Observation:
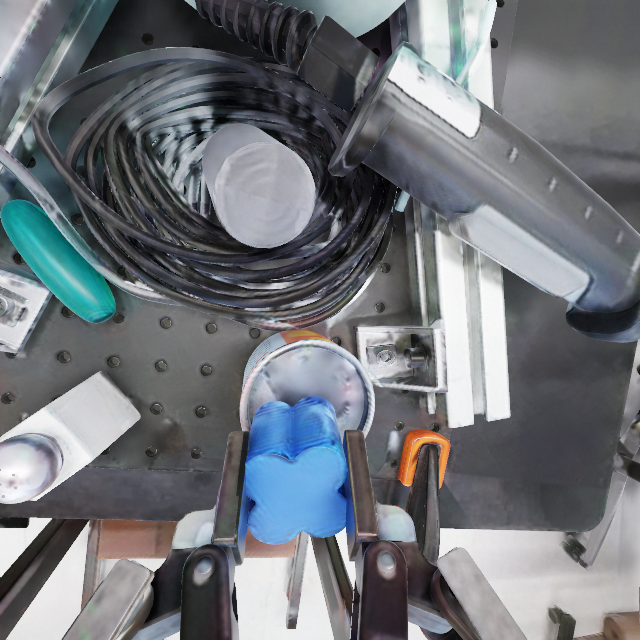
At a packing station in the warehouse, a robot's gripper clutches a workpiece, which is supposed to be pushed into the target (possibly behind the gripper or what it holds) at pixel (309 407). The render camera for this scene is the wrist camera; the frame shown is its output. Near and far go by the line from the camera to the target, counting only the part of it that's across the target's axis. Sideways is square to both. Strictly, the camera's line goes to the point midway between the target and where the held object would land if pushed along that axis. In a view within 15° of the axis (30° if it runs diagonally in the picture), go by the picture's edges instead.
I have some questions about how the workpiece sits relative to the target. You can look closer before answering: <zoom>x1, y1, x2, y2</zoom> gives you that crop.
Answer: <zoom>140, 270, 450, 580</zoom>
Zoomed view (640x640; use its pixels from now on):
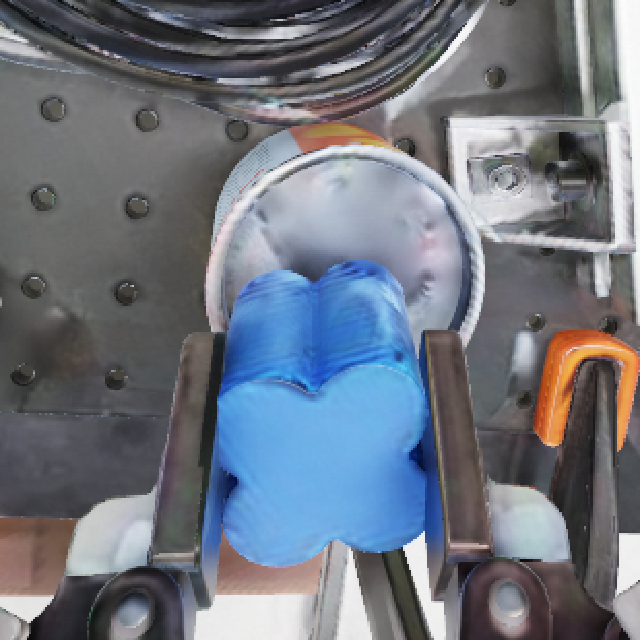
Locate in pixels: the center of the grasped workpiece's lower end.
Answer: (323,341)
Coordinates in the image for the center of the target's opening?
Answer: (350,284)
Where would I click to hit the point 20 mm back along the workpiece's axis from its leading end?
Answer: (323,396)
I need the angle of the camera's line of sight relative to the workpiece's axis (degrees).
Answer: 30
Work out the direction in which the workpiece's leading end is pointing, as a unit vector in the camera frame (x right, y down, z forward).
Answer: [-0.07, -0.22, 0.97]
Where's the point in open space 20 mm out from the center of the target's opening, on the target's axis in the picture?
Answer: (366,317)
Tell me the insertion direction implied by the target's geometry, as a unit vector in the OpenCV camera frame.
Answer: [-0.19, -0.09, 0.98]
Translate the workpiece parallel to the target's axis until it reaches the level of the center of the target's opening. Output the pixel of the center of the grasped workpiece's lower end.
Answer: (320,331)
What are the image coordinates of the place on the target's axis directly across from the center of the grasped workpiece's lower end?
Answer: (354,293)
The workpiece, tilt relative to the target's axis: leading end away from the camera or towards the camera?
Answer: towards
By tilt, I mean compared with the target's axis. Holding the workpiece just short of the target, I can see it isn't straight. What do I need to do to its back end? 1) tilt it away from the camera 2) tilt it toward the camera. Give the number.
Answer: 2
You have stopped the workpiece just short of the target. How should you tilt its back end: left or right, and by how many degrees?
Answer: Right, 9°
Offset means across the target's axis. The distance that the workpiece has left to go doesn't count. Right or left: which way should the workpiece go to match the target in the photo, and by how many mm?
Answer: Right, 10.1 mm
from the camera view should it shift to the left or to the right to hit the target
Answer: to the right
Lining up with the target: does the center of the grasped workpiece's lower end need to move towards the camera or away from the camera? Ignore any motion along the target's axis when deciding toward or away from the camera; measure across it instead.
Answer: towards
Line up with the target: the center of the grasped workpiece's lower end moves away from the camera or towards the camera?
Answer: towards
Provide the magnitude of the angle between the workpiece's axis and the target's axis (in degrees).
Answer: 10
